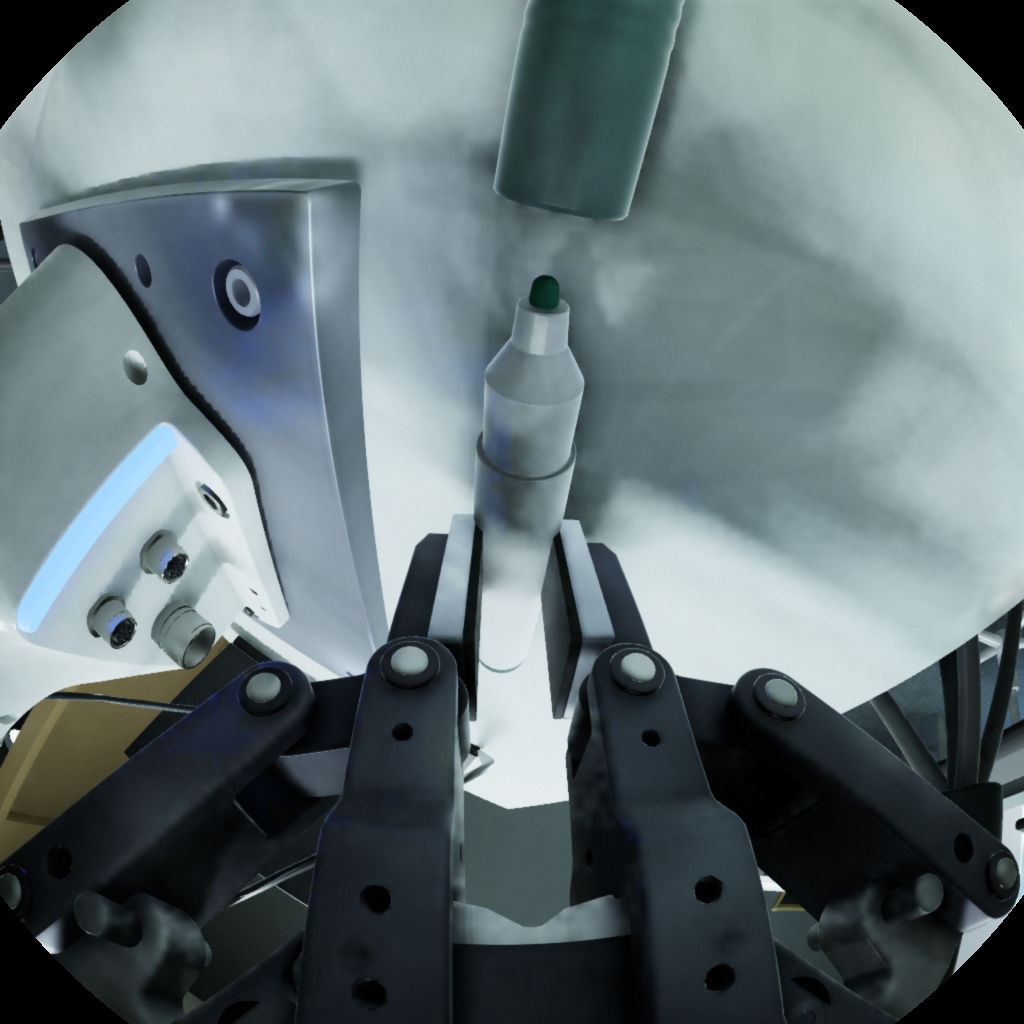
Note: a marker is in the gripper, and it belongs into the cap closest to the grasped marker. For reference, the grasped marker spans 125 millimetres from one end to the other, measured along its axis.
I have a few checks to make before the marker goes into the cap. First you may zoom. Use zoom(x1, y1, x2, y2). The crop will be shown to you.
zoom(390, 110, 750, 470)
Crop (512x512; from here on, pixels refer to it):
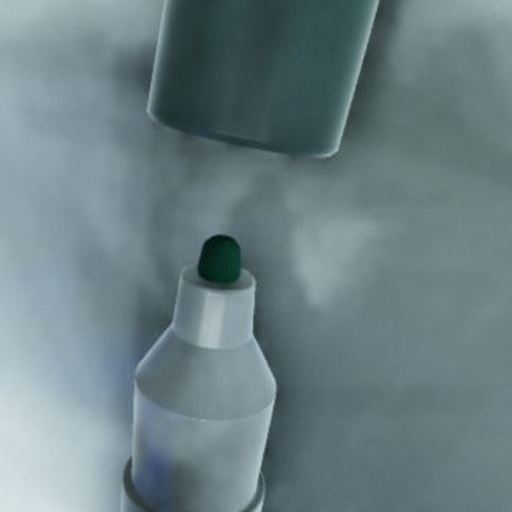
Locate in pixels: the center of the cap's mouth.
[242, 130]
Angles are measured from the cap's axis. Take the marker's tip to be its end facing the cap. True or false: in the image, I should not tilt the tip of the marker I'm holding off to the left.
True
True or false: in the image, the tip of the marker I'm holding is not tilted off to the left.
False
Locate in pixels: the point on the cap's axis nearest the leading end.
[221, 227]
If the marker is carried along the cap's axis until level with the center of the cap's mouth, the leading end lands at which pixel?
[245, 135]
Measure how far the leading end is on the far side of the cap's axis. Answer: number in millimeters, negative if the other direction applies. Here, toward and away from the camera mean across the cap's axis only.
-2.7
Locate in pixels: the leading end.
[223, 236]
